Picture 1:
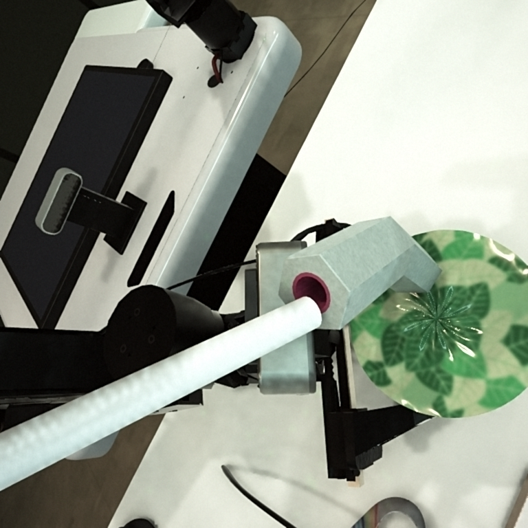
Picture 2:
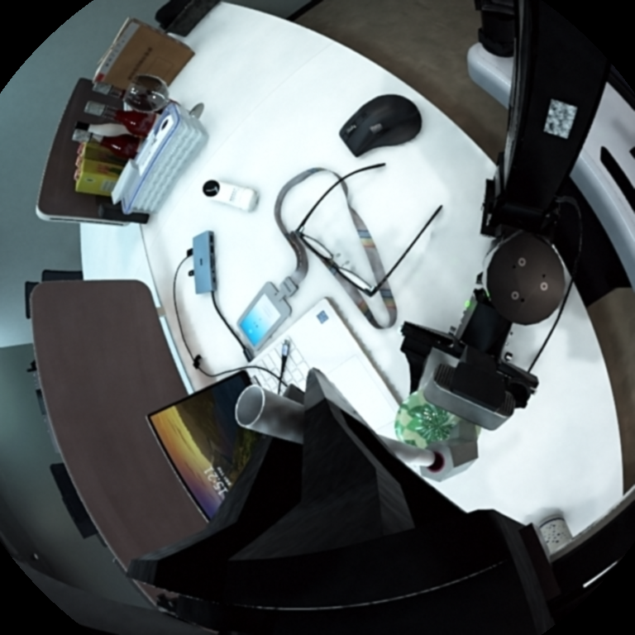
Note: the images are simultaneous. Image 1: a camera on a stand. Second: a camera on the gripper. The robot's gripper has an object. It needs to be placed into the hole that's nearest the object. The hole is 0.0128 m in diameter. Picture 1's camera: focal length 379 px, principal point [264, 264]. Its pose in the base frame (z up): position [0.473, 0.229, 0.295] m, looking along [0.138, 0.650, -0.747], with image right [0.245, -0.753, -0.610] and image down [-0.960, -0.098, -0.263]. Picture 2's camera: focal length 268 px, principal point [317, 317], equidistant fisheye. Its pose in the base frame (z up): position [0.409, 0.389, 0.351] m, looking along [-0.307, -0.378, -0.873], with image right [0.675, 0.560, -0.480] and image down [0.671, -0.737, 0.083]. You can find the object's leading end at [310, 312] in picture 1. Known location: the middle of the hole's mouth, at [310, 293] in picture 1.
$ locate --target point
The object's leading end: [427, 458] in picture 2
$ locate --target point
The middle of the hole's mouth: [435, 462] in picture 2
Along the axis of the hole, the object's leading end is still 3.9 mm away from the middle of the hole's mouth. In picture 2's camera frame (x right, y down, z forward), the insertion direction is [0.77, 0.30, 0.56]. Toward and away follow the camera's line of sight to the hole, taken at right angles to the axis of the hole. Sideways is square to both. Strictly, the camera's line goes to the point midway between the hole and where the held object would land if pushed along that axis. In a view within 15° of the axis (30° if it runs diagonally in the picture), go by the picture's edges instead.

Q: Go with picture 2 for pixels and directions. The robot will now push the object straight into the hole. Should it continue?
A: Not yet. Tilt the object's rear end 6° toward the bottom of the picture and 14° away from the viewer, pivoting on its leading end. Move the object 4.2 mm toward the bottom of the picture and 3.3 mm toward the viewer. Then push it straight in.
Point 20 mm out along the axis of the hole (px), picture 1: [274, 317]
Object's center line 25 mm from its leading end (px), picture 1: [248, 341]
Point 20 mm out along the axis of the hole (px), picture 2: [421, 465]
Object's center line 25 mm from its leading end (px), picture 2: [416, 456]
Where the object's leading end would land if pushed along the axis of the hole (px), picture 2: [429, 457]
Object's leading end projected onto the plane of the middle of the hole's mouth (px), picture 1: [316, 307]
